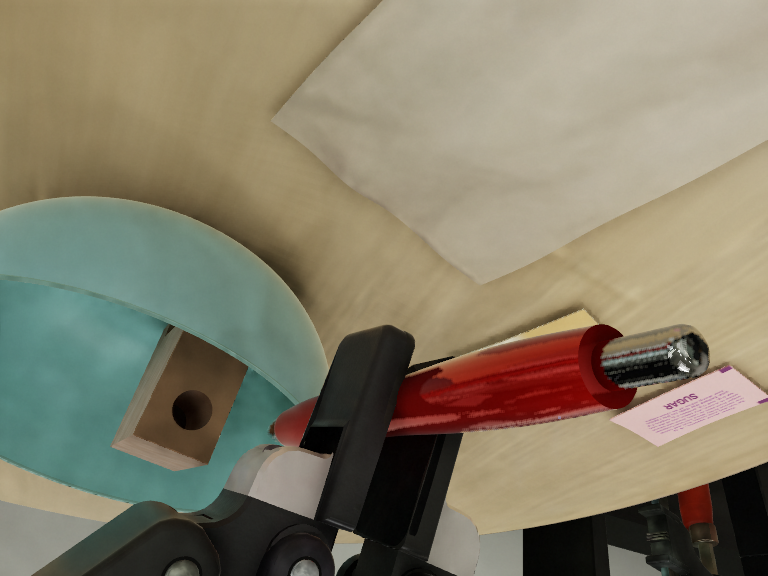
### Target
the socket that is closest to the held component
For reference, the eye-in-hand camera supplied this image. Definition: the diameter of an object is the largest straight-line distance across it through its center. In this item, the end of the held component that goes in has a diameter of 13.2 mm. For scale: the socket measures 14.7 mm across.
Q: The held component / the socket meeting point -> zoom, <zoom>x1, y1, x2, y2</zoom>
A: <zoom>120, 356, 340, 576</zoom>
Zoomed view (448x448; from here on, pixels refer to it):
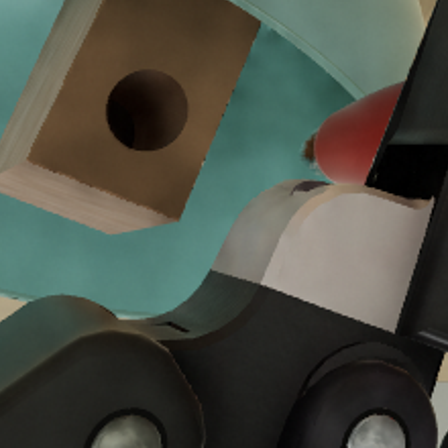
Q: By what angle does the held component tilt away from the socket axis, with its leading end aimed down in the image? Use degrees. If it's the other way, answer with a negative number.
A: -1
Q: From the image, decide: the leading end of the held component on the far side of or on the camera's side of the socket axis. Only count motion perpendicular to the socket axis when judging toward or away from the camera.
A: Far side
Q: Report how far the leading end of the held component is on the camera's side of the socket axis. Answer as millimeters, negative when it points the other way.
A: -4
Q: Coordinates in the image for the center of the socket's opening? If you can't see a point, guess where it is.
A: [147, 110]
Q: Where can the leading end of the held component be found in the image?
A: [311, 154]
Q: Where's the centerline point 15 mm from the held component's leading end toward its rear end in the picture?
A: [349, 147]
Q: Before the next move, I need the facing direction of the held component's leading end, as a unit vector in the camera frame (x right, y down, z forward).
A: [-0.49, 0.26, 0.83]
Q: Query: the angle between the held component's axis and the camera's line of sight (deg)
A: 20
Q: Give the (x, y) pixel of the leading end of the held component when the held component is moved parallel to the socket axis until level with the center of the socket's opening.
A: [198, 185]
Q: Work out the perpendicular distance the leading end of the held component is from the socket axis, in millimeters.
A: 17
